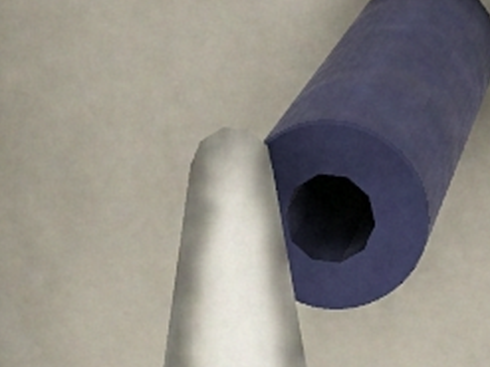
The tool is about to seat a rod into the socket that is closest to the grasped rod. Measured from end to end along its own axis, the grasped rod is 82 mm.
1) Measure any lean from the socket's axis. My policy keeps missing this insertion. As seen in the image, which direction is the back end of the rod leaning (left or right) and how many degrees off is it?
Right, 13.3 degrees
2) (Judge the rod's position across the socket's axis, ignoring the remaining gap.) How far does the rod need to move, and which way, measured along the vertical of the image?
4.2 mm toward the bottom
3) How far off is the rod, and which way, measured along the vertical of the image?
4.2 mm toward the top
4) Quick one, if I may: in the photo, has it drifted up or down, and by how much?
Up, 4.2 mm
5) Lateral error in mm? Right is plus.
-6.5 mm
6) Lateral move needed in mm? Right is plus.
6.5 mm
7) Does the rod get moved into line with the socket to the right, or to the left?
right
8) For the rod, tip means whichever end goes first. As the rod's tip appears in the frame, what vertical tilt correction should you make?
Tip tilted up
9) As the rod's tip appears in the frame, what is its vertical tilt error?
Tip tilted down
